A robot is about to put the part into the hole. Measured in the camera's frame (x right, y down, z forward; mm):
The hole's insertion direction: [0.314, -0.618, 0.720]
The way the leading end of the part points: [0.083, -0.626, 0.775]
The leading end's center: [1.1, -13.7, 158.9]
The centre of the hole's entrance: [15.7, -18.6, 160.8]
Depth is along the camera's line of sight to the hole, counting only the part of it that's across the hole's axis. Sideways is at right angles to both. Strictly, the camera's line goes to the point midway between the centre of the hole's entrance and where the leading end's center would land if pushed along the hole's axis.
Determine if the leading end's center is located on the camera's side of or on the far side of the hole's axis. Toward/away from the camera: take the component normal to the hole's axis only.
Far side
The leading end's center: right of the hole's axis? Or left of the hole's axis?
Left
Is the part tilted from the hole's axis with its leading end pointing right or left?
Left
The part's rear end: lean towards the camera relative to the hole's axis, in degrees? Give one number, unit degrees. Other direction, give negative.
6
